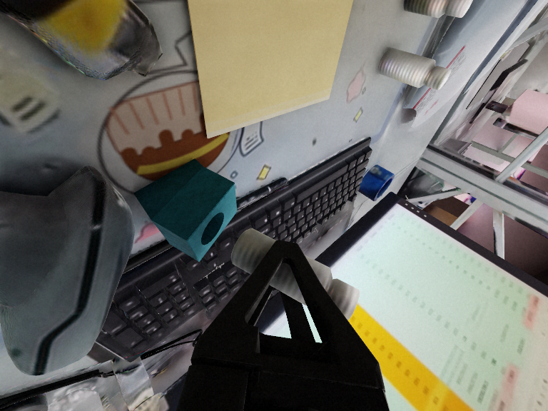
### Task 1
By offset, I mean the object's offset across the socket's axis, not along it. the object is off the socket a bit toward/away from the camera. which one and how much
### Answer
toward, 12 mm
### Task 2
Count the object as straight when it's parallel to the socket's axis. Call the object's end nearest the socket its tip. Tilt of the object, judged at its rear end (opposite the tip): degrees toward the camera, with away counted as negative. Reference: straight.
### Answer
5°
